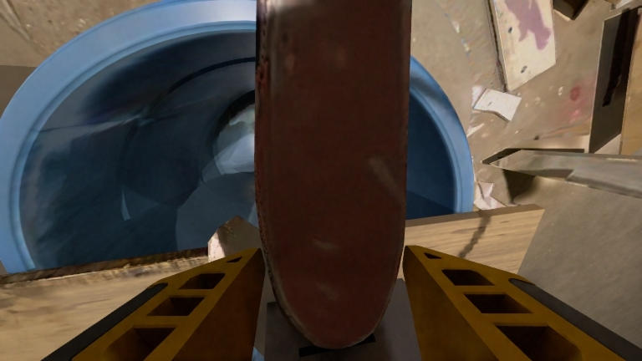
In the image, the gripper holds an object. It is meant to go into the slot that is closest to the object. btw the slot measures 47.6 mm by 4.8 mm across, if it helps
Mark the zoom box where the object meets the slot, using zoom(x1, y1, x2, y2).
zoom(170, 11, 520, 361)
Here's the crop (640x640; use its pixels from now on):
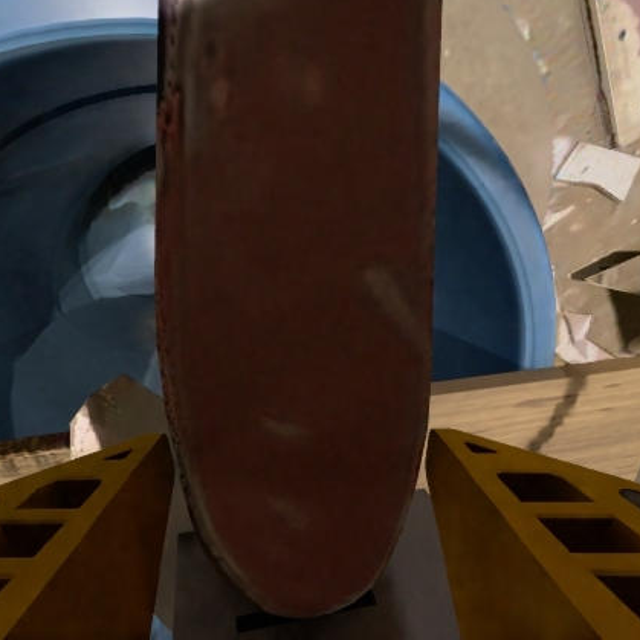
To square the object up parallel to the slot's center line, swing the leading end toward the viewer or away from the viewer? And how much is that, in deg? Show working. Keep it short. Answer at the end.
If it were straight, the object would be seen about 28° from end-on
It's seen about 24° from end-on
Its rear end leans 28 - 24 = 4° toward the viewer, so its leading end points away from the viewer
Answer: toward, 4 degrees
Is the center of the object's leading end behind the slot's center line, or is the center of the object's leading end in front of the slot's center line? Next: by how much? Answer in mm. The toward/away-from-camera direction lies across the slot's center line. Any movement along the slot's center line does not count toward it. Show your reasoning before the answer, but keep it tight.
Leading end at (296, 613), slot at (306, 610)
Gap along the axis ≈ 1.5 mm
Pushed straight in, it lands at (296, 615)
Its miss has a component of 6.2 px toward the viewer
Scale that way ≈ 3.37 px/mm
Offset = 6.2 / 3.37 = 1.8 mm
Answer: in front, 1.8 mm
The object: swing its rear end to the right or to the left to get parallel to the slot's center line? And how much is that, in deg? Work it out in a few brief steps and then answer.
Leading end at (296, 613)
50 mm back along its center line: (297, 517)
If it were straight, that would be at (299, 506)
The difference has a component of 0.9 px to the left
At about 3.73 px/mm, that's 0.9 / 3.73 = 0.2 mm
Its rear end leans asin(0.2 / 50) = 0° that way
Answer: 0 degrees
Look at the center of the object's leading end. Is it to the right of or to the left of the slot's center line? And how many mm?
left, 3.3 mm
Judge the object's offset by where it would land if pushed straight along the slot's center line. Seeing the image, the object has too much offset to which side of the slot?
The left
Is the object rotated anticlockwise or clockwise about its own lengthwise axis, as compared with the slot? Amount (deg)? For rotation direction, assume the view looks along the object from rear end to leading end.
clockwise, 12 degrees
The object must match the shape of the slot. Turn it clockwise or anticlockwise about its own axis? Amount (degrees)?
anticlockwise, 12 degrees
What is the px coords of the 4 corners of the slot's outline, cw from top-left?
(234, 616), (371, 589), (377, 604), (235, 633)
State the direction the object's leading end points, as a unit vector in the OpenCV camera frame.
[0.02, 0.88, 0.48]
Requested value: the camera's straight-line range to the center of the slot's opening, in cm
16.5 cm
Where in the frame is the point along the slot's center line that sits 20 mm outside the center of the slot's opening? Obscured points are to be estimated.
(308, 572)
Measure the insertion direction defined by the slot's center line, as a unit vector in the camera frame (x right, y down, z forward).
[0.01, 0.91, 0.42]
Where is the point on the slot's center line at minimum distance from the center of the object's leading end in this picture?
(306, 607)
